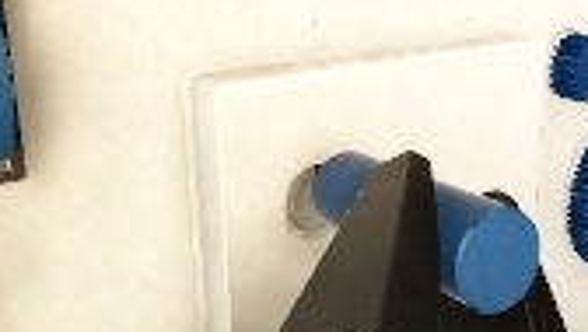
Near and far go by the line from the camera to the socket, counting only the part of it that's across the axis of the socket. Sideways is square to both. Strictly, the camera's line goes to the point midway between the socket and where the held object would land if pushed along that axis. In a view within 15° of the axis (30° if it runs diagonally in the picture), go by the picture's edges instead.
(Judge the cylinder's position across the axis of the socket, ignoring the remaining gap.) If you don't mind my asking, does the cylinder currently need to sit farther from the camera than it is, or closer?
farther
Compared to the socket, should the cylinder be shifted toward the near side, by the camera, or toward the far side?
Toward the far side, 11.2 mm.
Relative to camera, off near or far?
Near
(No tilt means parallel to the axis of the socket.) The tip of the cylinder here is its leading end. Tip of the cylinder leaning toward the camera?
No
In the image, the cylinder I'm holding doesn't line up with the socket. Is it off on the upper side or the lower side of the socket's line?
upper
